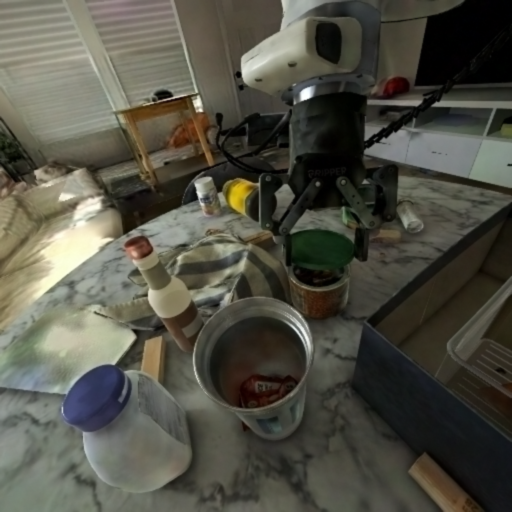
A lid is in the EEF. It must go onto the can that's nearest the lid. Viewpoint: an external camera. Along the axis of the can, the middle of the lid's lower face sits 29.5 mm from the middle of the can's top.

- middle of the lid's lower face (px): (317, 249)
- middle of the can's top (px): (318, 266)
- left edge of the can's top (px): (286, 266)
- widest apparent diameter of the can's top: 64 px
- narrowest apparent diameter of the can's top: 42 px
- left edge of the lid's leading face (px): (282, 247)
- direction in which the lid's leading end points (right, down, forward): [0.07, 0.84, 0.54]
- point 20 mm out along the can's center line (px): (317, 255)
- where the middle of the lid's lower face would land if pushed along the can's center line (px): (317, 266)

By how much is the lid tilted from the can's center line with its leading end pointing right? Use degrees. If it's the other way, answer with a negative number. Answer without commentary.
-5

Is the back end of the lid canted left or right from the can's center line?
right

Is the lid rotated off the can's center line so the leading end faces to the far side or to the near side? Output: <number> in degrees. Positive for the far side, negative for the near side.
-7

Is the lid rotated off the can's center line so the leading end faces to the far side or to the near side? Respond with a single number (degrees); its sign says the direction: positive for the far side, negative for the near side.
-7

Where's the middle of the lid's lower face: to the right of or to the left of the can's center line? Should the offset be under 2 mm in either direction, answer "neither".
neither
